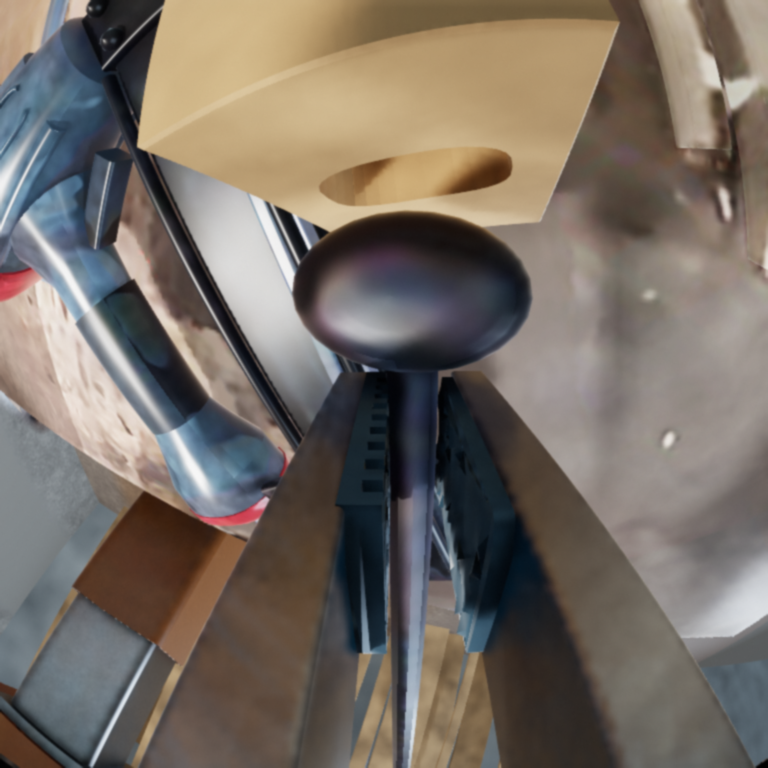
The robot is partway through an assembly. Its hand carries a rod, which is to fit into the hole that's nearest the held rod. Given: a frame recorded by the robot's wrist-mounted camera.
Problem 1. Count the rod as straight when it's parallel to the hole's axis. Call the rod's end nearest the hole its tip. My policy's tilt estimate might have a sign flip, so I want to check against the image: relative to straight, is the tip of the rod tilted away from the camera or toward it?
The tip is tilted toward the camera.
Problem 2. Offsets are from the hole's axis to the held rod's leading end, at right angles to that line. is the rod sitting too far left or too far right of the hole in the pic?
too far left
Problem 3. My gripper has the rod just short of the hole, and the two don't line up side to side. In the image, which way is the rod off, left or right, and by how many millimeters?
Left, 2.1 mm
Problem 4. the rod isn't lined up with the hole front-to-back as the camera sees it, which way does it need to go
back, away from the camera
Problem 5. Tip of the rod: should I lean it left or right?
Left.
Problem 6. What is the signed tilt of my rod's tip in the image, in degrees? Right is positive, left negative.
5.8°
